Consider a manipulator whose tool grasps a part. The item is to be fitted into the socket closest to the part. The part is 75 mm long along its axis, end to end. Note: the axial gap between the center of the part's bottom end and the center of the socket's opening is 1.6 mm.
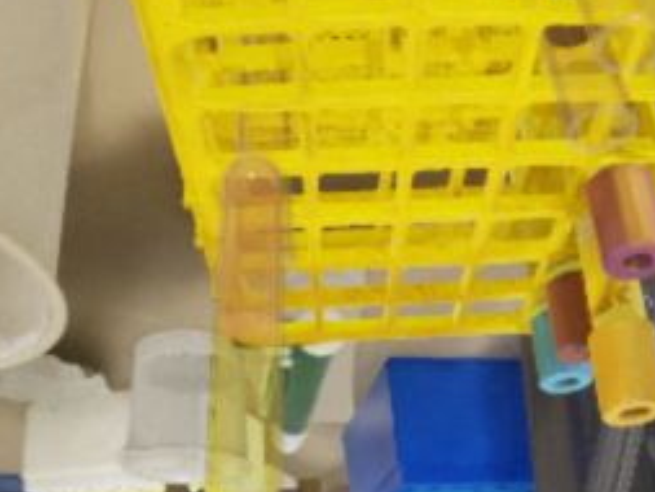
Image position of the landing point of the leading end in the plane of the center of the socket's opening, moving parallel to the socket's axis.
(254,151)

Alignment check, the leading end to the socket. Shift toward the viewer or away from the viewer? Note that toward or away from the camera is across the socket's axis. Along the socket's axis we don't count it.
Toward

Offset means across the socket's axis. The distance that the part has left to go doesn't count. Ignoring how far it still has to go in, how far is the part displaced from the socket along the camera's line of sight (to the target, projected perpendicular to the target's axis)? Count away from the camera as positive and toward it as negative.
+3 mm

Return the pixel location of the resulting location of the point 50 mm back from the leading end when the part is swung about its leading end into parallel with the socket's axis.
(253,405)

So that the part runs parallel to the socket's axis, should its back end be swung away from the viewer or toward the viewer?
Away

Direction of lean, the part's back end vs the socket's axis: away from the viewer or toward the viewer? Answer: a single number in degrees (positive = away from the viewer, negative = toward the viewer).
-2

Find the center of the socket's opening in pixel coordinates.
(255,142)

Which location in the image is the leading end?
(254,157)

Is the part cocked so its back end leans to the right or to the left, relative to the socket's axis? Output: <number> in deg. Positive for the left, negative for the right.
+1

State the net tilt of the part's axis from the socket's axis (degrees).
2°
